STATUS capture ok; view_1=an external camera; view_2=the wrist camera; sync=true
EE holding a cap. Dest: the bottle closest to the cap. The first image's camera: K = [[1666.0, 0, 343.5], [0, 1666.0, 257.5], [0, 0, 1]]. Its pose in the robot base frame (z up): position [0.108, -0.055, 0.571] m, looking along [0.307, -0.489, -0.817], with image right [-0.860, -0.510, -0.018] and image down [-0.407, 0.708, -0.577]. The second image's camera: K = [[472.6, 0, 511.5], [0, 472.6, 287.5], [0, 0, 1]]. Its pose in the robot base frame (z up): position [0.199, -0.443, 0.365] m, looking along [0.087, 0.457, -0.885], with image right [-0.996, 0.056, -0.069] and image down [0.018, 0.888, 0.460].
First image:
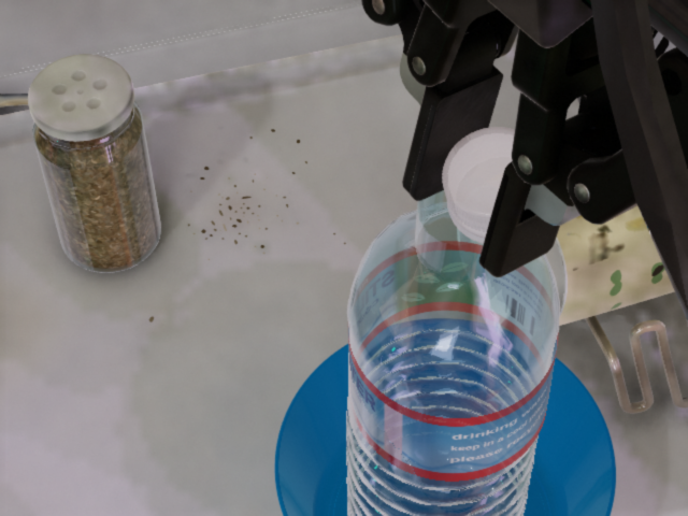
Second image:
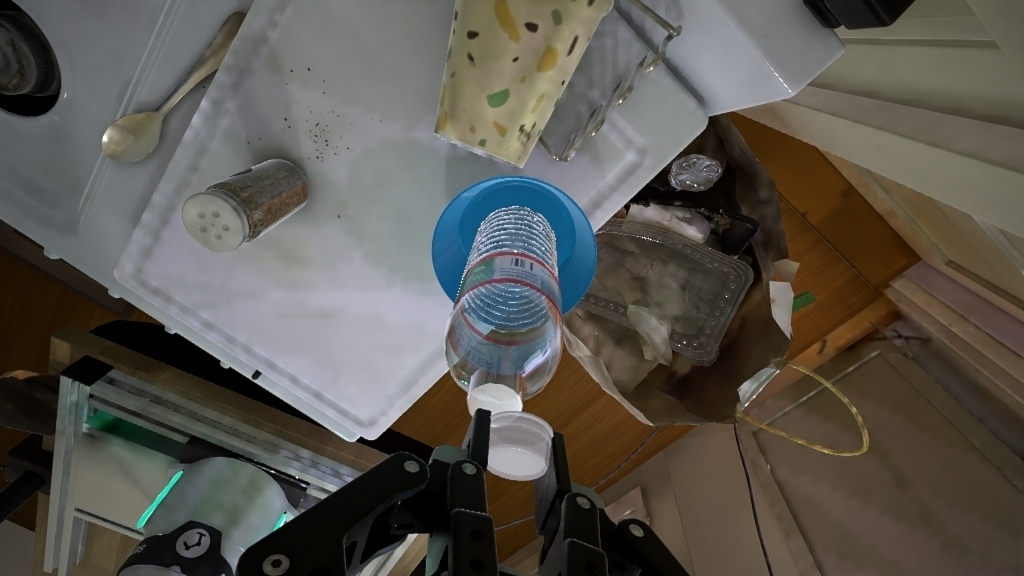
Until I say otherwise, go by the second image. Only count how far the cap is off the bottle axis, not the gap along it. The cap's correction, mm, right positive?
-11.4 mm
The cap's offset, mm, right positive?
11.4 mm
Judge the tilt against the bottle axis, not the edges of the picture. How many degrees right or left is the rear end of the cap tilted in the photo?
3° left.
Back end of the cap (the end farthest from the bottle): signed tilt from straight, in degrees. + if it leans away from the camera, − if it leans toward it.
15°
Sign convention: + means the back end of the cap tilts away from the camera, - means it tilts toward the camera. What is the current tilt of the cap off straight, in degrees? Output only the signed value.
+15
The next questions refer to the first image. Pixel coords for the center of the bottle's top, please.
(461, 209)
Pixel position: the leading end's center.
(500, 197)
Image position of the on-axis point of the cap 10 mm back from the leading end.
(495, 179)
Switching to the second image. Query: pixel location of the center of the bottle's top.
(494, 405)
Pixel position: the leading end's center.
(518, 430)
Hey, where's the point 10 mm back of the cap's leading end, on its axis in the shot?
(515, 453)
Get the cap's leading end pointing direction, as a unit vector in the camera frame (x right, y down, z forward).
[0.14, -0.66, 0.74]
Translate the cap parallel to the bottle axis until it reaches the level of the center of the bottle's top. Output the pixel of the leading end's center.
(520, 407)
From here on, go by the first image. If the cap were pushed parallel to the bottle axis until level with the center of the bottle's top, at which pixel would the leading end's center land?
(497, 228)
